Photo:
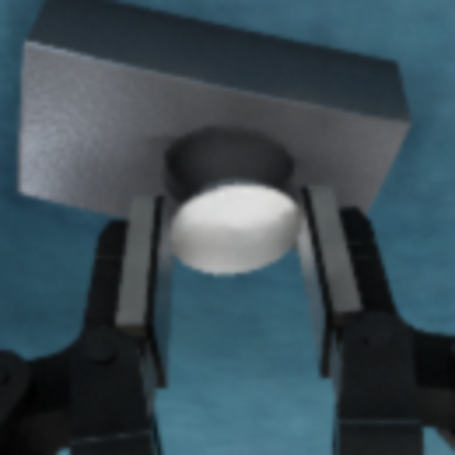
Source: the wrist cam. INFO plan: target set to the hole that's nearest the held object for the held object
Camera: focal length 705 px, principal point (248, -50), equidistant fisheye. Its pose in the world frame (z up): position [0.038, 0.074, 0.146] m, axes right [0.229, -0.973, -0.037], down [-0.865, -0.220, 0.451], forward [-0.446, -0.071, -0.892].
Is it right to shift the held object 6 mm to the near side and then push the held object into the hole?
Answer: No. That move goes the wrong way. Swing the held object's rear end 11° left, pivoting on its leading end. Shift the held object 6 mm to the far side. Then guide it straight in.

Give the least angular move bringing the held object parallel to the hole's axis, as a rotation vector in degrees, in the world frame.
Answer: [-11, -2, 0]

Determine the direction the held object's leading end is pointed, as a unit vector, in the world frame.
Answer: [-0.03, 0.19, -0.98]

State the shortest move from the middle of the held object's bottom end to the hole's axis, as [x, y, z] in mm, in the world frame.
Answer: [-5.7, 0.3, 0.0]

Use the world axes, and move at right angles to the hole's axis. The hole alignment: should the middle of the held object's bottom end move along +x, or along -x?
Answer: -x

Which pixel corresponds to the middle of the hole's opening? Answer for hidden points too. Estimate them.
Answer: (228, 176)

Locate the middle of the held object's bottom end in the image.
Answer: (230, 207)

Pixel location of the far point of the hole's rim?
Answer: (224, 220)

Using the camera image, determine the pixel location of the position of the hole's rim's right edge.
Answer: (296, 181)

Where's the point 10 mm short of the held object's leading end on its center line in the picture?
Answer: (237, 242)

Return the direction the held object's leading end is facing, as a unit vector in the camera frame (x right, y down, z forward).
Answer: [-0.15, -0.45, 0.88]

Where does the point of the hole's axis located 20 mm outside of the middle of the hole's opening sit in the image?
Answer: (222, 239)

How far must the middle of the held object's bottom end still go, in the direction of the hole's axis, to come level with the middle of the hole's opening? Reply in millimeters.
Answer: 15 mm

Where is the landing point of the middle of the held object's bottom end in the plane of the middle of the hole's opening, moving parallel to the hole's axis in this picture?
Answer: (234, 160)

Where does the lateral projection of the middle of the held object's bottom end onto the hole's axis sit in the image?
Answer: (224, 223)
